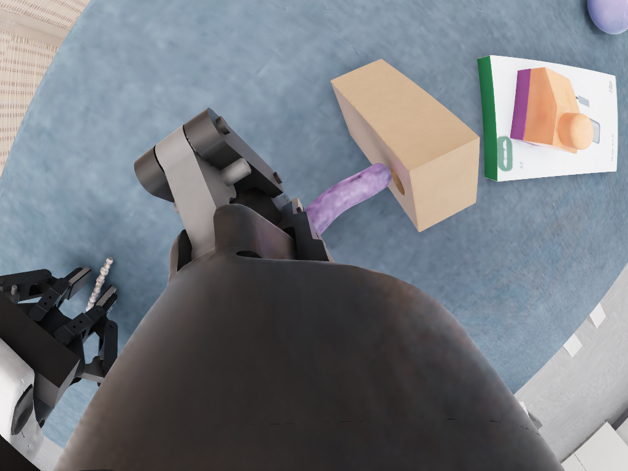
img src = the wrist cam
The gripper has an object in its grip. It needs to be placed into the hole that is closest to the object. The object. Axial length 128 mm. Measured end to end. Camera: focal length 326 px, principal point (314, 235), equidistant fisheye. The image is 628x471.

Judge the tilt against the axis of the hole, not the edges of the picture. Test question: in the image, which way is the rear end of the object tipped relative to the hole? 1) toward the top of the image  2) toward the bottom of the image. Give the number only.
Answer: 2
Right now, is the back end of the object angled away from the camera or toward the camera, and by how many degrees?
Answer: Toward the camera, 11 degrees
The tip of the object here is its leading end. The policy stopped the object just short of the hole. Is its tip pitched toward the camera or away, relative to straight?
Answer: Its tip is pitched away from the camera.
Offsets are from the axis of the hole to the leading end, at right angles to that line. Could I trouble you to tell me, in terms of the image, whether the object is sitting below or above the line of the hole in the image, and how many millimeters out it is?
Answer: Above, 7.5 mm
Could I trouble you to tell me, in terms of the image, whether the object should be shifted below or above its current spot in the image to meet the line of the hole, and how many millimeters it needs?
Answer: Below, 7.5 mm
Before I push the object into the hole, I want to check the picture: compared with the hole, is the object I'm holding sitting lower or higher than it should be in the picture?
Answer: higher
